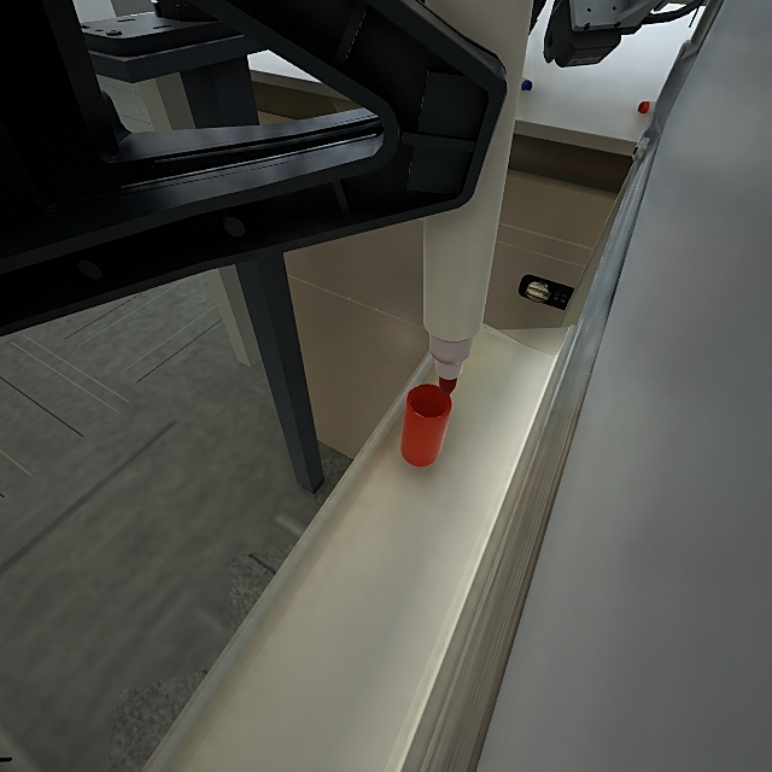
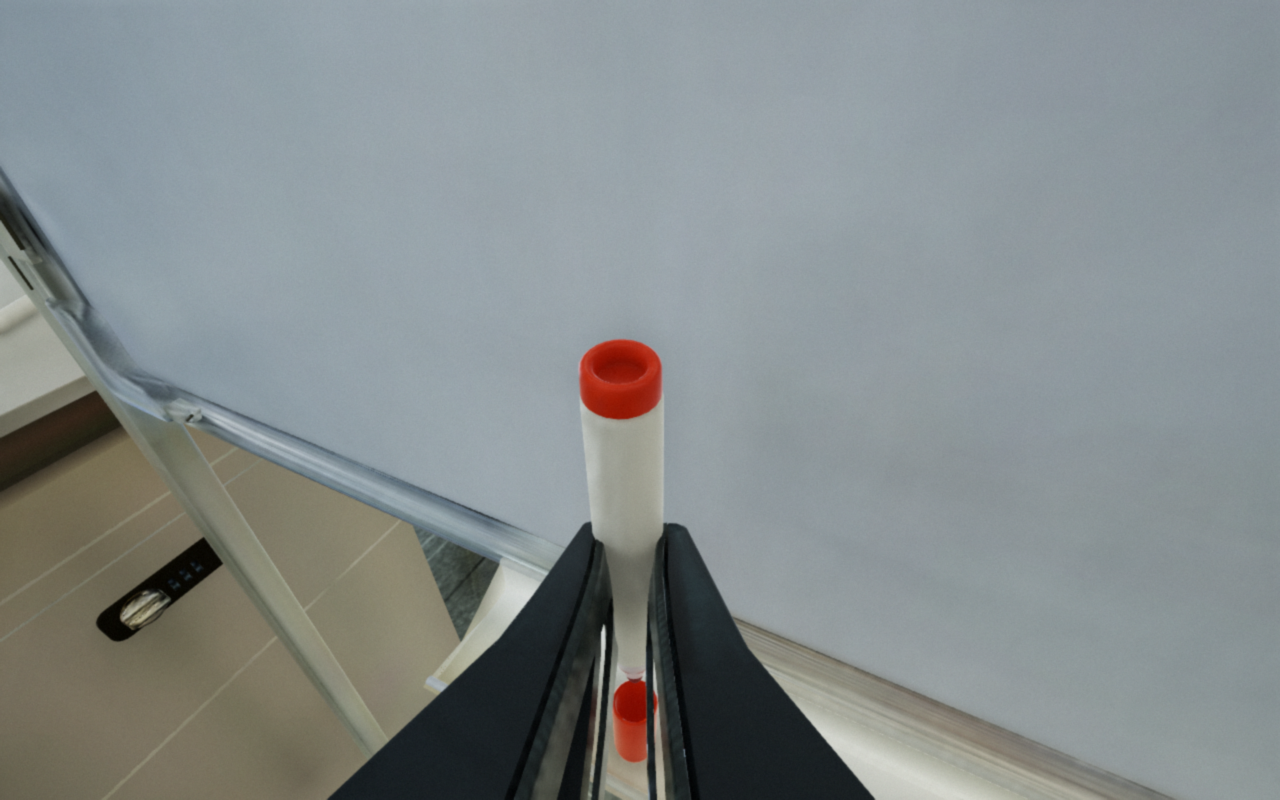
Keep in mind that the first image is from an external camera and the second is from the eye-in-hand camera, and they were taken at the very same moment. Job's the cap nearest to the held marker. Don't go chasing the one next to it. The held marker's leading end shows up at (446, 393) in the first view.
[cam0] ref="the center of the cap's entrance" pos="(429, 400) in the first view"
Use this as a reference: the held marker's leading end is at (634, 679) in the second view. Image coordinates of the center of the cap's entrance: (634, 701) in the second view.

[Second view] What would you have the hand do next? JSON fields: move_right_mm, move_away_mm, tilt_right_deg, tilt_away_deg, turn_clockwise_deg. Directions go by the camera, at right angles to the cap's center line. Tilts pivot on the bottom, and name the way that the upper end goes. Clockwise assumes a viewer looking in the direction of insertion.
{"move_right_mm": -0.2, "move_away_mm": -3.6, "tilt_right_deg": 0, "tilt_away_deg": 4, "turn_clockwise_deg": 0}
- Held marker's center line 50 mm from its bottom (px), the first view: (466, 145)
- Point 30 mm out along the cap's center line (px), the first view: (446, 291)
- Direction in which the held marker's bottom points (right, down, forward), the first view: [0.06, 0.66, 0.75]
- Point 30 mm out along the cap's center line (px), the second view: (632, 633)
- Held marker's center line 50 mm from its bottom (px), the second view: (629, 566)
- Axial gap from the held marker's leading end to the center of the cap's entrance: 3 mm
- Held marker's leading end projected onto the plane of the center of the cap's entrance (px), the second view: (635, 685)
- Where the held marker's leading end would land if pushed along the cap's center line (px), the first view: (445, 401)
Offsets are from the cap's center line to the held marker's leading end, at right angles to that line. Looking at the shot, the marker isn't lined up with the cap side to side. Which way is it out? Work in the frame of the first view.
Right
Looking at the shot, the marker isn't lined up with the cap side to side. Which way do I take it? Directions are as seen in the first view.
Left
